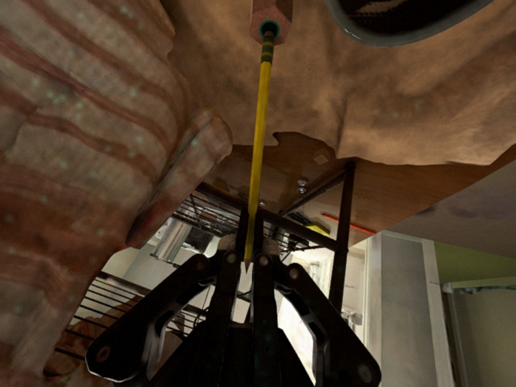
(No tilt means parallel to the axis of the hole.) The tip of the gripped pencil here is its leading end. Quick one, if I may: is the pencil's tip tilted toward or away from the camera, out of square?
Toward
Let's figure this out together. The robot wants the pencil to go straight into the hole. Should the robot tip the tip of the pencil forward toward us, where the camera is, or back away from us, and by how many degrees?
Back away from us, 9 degrees.
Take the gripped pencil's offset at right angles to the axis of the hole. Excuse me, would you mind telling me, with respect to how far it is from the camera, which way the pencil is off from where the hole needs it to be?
Too far from the camera
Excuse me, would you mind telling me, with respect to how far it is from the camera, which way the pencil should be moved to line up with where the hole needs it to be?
Nearer the camera
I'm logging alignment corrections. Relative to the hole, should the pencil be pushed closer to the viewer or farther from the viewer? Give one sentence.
It should be pushed closer to the viewer.
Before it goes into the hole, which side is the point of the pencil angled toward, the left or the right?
It's angled toward the right.
